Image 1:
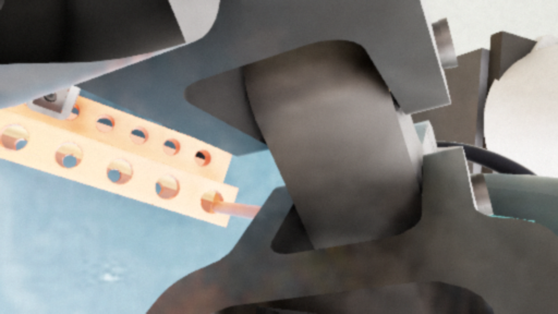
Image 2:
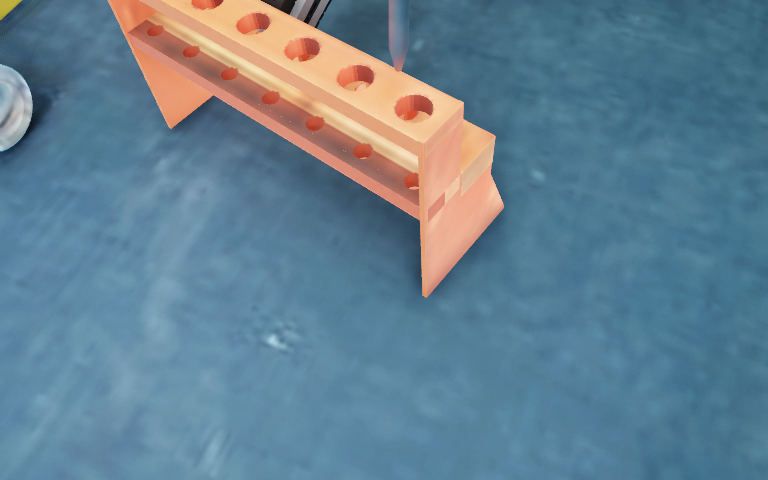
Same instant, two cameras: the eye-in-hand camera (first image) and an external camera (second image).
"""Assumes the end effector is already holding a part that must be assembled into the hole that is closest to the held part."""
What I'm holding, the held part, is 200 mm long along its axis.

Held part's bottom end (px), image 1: [212, 206]
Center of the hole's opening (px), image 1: [212, 201]
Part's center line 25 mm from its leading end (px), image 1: [228, 208]
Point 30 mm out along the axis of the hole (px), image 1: [227, 204]
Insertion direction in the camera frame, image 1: [-0.37, 0.05, 0.93]
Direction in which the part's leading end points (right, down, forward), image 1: [-0.43, 0.04, 0.90]
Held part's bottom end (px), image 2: [398, 69]
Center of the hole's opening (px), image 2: [414, 107]
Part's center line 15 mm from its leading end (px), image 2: [398, 30]
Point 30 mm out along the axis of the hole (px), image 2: [411, 32]
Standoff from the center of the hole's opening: 1.65 cm
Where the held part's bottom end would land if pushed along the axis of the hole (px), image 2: [400, 108]
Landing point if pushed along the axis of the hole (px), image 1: [204, 204]
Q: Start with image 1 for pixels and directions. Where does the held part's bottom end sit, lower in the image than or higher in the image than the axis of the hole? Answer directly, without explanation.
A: Lower
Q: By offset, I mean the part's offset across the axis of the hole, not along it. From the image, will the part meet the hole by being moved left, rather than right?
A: No
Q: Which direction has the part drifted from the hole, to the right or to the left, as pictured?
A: It has drifted to the left.
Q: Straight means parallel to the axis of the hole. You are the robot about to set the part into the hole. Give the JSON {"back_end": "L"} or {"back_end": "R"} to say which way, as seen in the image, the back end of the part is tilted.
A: {"back_end": "R"}
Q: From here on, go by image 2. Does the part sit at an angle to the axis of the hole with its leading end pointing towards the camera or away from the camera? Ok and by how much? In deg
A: 2° away
